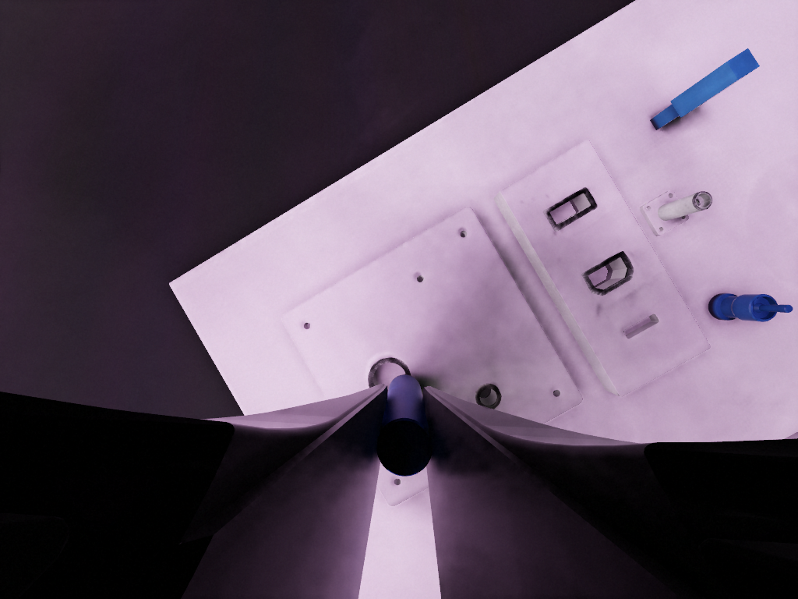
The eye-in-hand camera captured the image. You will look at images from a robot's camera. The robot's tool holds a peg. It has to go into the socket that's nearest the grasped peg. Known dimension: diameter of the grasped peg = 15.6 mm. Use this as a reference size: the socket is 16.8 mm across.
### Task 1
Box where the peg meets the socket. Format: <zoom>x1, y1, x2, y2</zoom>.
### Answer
<zoom>320, 360, 480, 520</zoom>
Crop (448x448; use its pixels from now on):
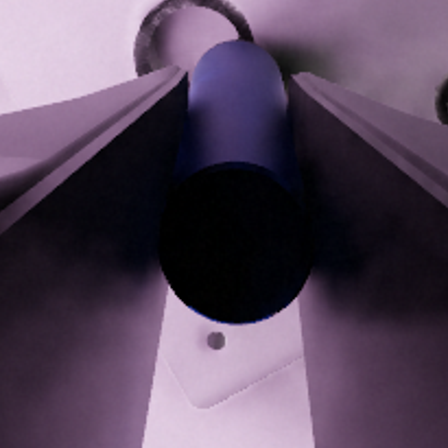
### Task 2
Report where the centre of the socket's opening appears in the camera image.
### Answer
[195, 53]
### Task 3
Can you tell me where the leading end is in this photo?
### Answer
[236, 85]
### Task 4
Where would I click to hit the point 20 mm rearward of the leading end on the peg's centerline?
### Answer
[236, 130]
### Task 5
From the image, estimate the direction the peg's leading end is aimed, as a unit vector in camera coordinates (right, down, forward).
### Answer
[0.03, 0.06, 1.00]
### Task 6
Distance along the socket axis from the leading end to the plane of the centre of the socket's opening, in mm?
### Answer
3.5 mm
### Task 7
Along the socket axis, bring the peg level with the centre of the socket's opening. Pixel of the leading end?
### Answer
[237, 77]
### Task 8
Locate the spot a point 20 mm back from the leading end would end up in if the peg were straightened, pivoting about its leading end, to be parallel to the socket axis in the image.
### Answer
[236, 141]
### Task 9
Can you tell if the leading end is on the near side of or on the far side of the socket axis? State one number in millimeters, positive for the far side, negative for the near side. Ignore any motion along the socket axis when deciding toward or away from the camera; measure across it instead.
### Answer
3.4
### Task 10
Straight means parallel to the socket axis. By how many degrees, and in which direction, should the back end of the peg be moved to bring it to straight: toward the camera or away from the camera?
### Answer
4.3°, away from the camera
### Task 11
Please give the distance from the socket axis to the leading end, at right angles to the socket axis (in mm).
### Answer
8.4 mm
